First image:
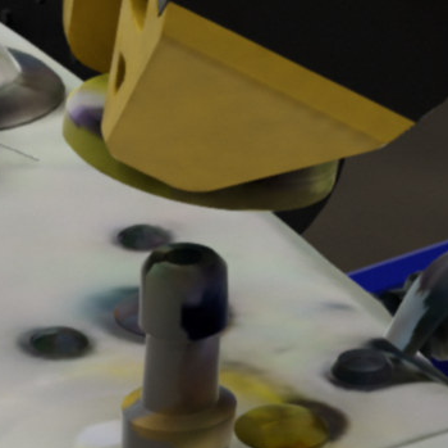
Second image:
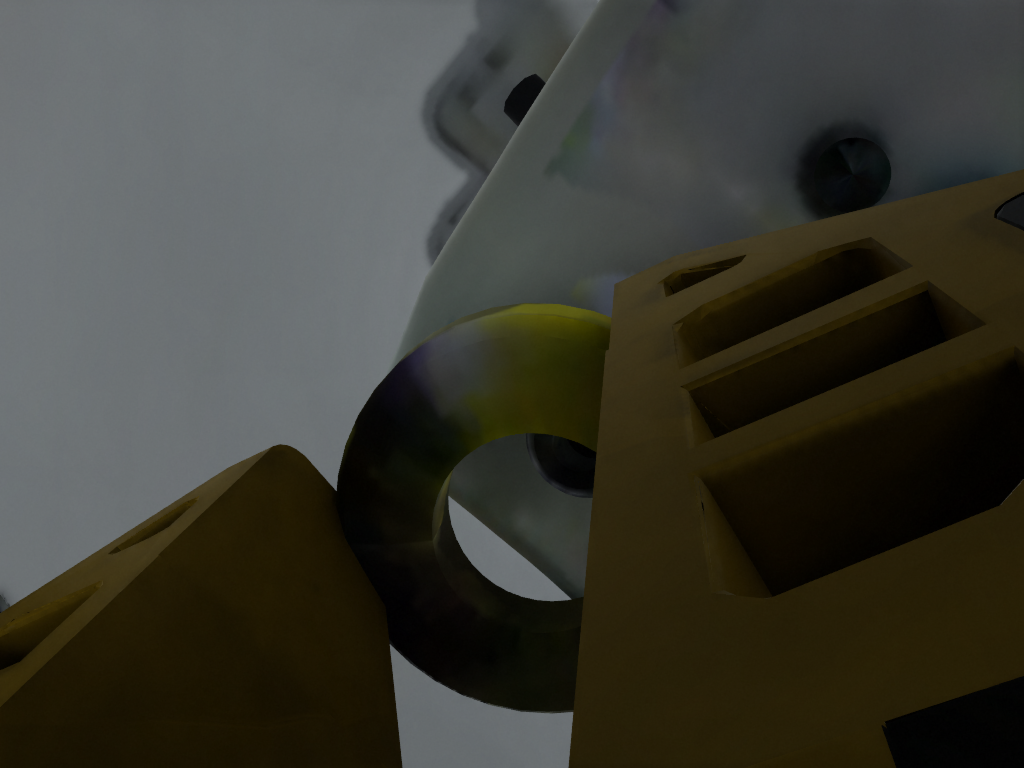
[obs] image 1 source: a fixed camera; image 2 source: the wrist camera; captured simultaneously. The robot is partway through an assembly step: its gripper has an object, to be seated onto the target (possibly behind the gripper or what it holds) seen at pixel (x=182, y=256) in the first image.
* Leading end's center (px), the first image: (197, 157)
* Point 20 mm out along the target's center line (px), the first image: (183, 121)
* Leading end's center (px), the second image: (541, 507)
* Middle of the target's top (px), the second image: (579, 444)
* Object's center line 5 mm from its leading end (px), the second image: (534, 533)
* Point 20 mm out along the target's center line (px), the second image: (537, 498)
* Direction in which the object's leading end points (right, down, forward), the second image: [0.14, -0.32, 0.94]
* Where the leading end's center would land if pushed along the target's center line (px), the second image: (572, 465)
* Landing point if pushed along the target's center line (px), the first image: (197, 260)
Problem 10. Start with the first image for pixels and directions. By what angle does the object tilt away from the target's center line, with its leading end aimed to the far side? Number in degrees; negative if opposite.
-2
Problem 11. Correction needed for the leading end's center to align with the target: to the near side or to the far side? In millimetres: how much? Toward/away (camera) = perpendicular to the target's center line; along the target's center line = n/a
1.3 mm to the far side
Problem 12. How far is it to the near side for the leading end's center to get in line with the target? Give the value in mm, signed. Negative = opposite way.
-1.3
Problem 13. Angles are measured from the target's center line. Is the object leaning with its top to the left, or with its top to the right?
Top to the right
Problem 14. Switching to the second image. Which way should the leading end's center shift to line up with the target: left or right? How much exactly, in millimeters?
0.6 mm right
